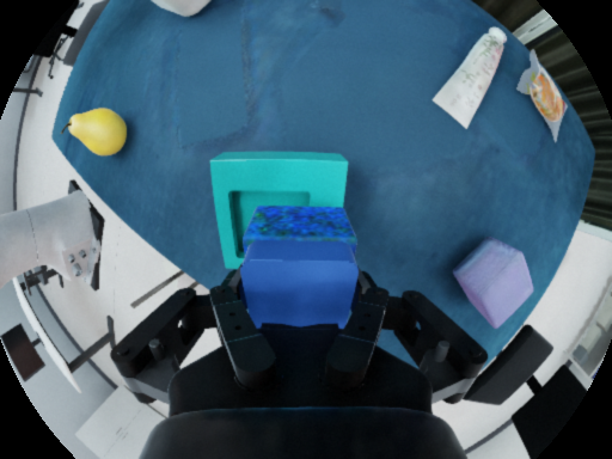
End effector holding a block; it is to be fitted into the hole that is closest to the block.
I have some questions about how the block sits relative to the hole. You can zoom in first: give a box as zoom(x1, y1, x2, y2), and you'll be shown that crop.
zoom(160, 160, 430, 430)
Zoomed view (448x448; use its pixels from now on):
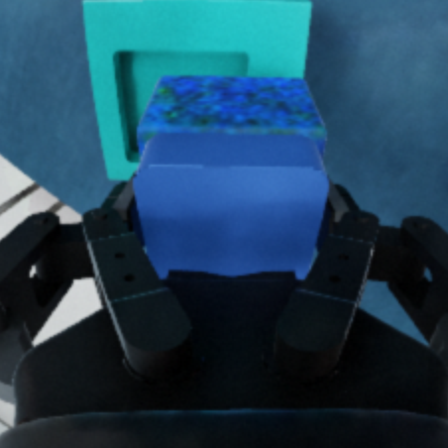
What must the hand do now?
Shift the block 25 mm to the left and 2 mm toward the viewer. Then push it straight in.
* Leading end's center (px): [231, 140]
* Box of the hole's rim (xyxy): [112, 50, 250, 165]
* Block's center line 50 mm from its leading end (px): [230, 215]
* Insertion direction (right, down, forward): [-0.03, -0.49, 0.87]
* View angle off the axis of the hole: 30 degrees
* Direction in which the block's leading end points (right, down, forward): [-0.02, -0.48, 0.88]
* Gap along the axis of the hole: 17 mm
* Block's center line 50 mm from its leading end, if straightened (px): [232, 216]
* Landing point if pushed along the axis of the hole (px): [230, 121]
